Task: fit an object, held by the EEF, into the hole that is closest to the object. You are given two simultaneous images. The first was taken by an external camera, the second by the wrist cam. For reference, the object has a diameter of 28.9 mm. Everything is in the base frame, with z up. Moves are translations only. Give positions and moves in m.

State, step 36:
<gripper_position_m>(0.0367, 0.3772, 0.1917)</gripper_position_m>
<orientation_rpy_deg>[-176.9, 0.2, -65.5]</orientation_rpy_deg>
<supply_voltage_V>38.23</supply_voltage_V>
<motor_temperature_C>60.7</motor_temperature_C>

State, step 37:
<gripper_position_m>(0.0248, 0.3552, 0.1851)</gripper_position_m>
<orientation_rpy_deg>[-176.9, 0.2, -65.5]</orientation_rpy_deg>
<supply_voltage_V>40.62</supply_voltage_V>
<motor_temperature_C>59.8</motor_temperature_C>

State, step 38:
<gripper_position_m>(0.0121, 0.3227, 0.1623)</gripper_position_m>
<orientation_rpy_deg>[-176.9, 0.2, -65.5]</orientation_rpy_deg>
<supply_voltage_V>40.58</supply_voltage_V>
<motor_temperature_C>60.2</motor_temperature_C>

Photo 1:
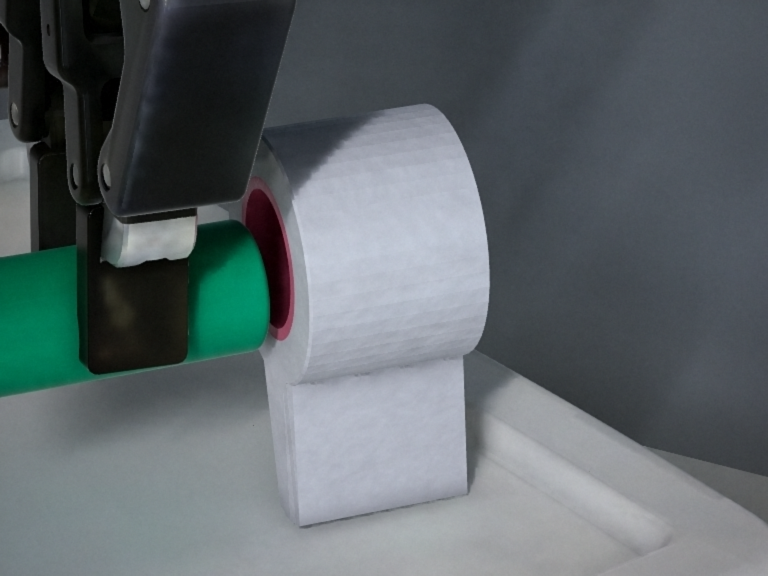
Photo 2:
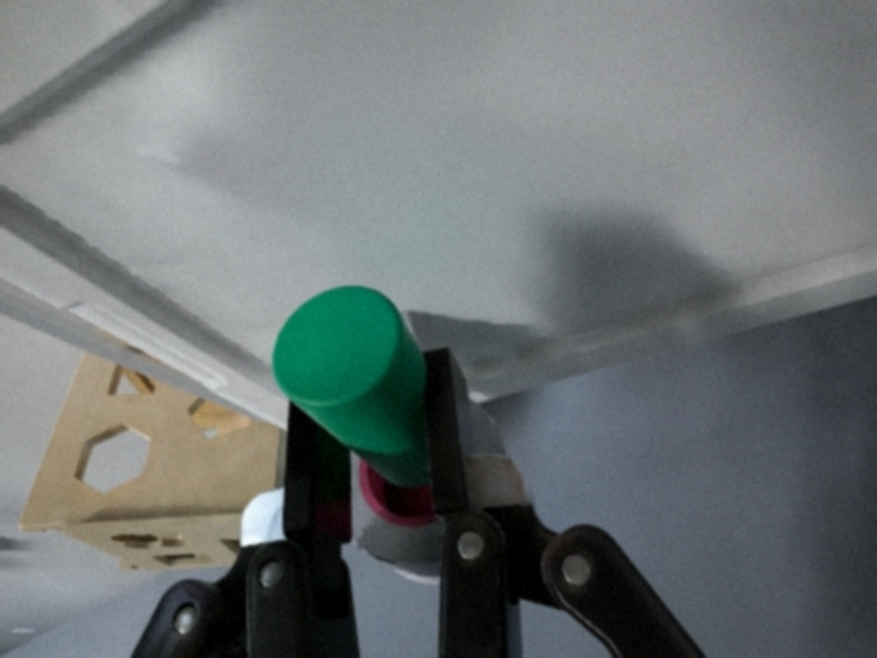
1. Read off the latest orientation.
[-176.9, 0.2, -65.5]
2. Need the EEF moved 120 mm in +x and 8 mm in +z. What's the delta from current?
(0.1200, 0.0000, 0.0080)
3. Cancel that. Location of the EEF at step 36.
(0.0367, 0.3772, 0.1917)
